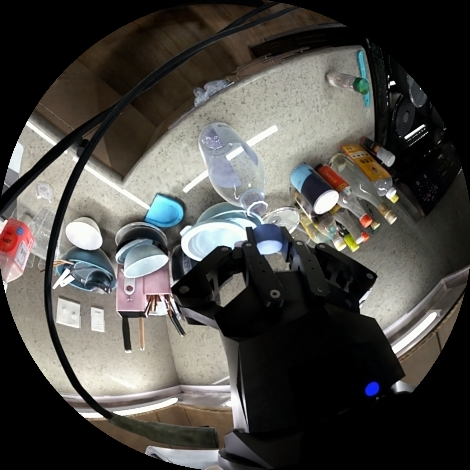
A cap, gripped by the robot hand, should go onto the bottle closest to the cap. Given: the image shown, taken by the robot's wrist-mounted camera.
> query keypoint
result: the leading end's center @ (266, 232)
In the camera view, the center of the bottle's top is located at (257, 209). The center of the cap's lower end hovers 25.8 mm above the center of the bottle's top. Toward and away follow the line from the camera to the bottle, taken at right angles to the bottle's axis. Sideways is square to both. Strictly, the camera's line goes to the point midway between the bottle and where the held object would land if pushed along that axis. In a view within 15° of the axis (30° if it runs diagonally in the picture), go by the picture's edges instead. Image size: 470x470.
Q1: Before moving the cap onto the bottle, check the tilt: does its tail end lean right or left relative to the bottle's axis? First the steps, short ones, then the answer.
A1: Leading end at (266, 232)
10 mm back along its center line: (267, 240)
If it were straight, that would be at (269, 239)
The difference has a component of 2.7 px left
At about 0.99 px/mm, that's 2.7 / 0.99 = 2.7 mm
Its tail end leans asin(2.7 / 10) = 16° that way, so its leading end points right
Final answer: left

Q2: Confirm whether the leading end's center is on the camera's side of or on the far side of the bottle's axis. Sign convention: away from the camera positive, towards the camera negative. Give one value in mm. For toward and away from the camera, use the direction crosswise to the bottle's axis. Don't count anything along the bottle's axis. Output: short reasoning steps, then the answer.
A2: Leading end at (266, 232), bottle at (257, 209)
Gap along the axis ≈ 25.8 mm
Pushed straight on, it lands at (257, 214)
Its miss has a component of 4.3 px away from the camera
Scale that way ≈ 0.58 px/mm
Offset = 4.3 / 0.58 = 7.4 mm
Final answer: 7.4

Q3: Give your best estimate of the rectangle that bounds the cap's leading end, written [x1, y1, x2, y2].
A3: [251, 223, 280, 239]

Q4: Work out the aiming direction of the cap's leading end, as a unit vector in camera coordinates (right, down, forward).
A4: [0.00, -0.83, 0.56]
